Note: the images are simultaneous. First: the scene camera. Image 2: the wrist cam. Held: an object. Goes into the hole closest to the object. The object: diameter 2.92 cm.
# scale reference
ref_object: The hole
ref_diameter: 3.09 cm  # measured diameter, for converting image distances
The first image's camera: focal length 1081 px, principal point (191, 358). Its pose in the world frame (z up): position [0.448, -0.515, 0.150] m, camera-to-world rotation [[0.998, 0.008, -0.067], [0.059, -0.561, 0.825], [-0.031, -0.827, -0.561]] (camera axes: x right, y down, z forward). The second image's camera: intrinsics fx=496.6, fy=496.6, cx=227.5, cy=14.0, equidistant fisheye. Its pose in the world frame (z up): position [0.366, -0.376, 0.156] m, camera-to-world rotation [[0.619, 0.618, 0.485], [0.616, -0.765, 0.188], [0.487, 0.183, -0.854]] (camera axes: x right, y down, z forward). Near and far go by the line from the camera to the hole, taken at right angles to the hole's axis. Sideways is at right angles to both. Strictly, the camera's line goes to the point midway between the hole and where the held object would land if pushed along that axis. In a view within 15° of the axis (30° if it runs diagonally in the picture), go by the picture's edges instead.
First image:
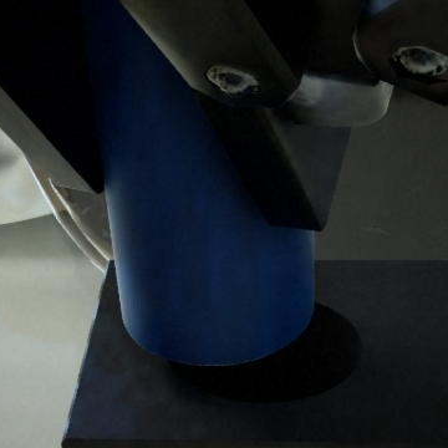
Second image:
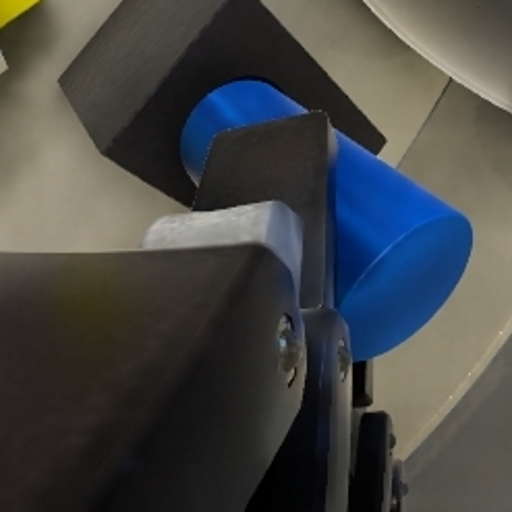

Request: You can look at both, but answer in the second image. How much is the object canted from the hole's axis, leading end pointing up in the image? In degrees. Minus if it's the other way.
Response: 4
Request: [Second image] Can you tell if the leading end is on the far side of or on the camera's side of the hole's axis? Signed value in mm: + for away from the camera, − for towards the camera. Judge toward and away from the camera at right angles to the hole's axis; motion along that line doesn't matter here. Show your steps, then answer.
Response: The second image: leading end at (236, 136), hole at (242, 132)
The first image: leading end at (217, 307), hole at (263, 344)
Let g be the gap along the axis, d the offset away from the second image's camera, and s the offset downward in the second image
s ≈ 1.7 mm
In the second image it looks -0.4 mm out along the axis: 0.63 g + 0.77 d - 0.01 s = -0.4
In the first image it looks 5.5 mm out along the axis: 0.83 g + 0.01 d - 0.55 s = 5.5
Solving: g = 7.8 mm, d = -6.9 mm
Answer: -6.9
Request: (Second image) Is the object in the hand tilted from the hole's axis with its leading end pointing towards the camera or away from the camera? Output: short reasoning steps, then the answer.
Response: If it were straight, the object would be seen about 39° from end-on
It's seen about 37° from end-on
Its rear end leans 39 - 37 = 2° towards the camera, so its leading end points away from the camera
Answer: Away
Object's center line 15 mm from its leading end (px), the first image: (212, 222)
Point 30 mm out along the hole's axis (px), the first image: (264, 166)
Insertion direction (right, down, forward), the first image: [0.03, 0.83, 0.56]
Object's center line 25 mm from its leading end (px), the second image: (292, 189)
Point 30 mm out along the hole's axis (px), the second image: (314, 183)
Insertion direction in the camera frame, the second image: [-0.49, -0.18, 0.85]
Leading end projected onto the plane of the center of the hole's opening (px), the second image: (221, 124)
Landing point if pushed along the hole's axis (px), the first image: (218, 350)
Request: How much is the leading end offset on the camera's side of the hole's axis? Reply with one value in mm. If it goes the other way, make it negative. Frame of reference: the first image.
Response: 1.7
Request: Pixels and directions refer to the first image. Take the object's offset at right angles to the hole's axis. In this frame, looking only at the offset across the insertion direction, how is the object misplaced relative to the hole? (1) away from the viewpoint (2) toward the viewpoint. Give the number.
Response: 2
